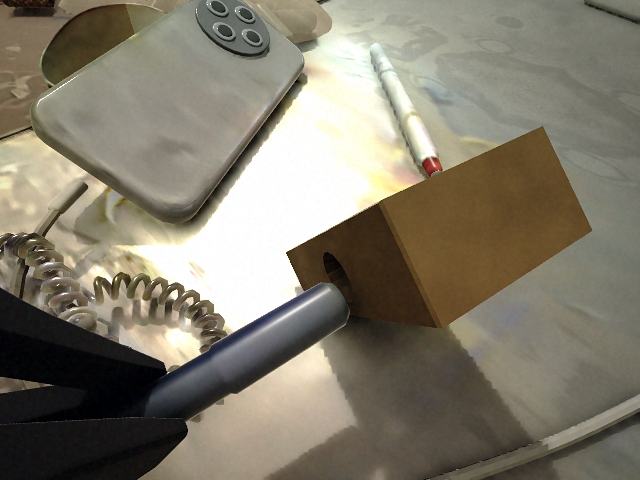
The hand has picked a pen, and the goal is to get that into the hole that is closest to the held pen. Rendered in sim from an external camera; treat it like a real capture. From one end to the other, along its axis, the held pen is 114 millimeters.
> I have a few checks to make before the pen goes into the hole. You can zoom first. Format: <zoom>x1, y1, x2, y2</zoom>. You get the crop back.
<zoom>150, 160, 410, 420</zoom>
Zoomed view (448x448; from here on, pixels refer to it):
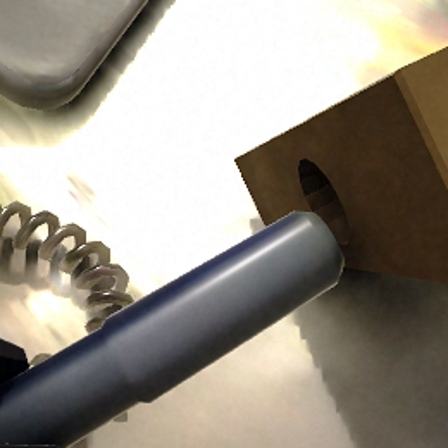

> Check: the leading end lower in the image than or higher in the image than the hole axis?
Lower

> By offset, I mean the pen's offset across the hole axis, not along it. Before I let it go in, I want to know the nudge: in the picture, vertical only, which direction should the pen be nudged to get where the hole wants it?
Up

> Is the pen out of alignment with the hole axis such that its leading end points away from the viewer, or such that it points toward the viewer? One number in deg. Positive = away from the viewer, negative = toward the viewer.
-3

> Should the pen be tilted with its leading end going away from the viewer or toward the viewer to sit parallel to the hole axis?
Away

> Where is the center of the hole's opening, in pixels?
(323, 202)

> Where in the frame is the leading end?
(327, 239)

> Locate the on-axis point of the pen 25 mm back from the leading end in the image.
(186, 324)

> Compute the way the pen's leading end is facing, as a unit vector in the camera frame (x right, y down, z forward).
[0.85, -0.45, 0.28]

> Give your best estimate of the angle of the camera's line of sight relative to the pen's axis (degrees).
75

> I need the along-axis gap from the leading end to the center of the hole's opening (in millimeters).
3

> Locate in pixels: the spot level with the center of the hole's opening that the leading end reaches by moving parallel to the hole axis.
(340, 232)
